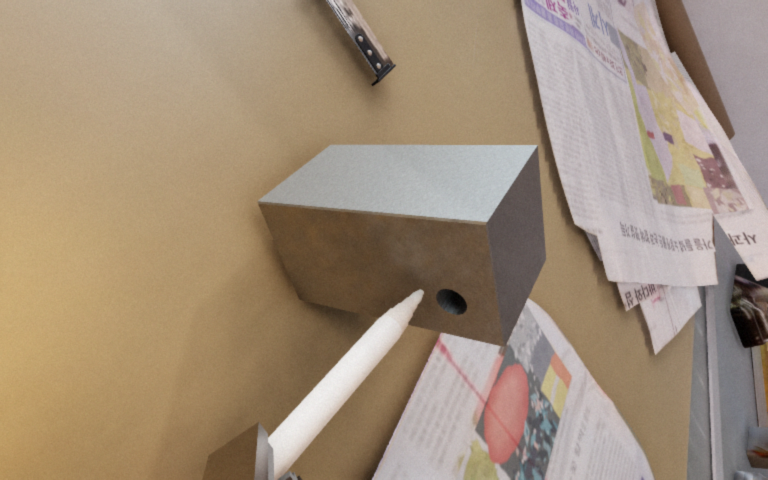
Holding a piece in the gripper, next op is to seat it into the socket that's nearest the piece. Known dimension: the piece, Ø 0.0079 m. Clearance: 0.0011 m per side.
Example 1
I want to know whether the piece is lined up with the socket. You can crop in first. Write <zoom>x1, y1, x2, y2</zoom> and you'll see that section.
<zoom>340, 230, 490, 380</zoom>
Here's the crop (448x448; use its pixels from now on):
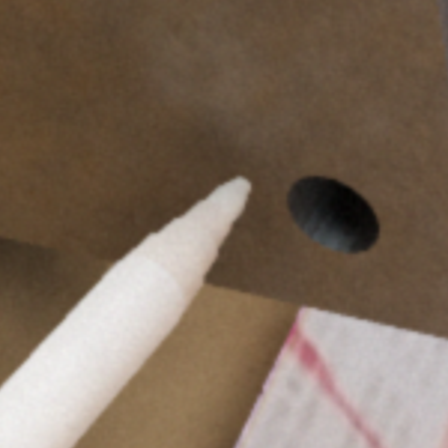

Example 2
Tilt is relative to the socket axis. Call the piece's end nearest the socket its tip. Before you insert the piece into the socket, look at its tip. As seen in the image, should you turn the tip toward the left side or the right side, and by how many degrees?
The left side, 5.1 degrees

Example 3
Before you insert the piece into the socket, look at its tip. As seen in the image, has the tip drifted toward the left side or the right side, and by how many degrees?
The right side, 5.1 degrees

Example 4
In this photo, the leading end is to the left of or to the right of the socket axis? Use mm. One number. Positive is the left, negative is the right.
9.2

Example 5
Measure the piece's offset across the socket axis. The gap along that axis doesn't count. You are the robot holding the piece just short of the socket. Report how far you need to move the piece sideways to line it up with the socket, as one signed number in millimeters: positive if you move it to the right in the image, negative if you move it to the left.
+9.2 mm

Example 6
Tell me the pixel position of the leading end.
(245, 181)

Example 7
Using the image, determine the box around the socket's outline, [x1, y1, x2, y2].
[287, 176, 379, 253]

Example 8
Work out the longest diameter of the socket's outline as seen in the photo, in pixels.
101

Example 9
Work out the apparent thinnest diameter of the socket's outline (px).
64

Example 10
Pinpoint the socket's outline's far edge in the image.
(314, 240)

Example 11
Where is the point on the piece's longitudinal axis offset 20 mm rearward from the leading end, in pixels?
(133, 307)

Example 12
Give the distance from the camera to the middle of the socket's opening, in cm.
15.1 cm

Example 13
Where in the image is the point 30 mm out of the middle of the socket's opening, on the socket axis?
(195, 435)

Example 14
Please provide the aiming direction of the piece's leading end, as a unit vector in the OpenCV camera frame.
[0.57, -0.52, 0.63]

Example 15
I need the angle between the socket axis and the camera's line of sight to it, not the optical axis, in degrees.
49.8

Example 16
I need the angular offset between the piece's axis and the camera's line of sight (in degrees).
51.9

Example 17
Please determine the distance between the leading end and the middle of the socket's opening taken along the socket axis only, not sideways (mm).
2.1

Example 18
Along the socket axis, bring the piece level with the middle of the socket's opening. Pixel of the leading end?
(254, 168)

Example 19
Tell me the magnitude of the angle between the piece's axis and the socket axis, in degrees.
5.2
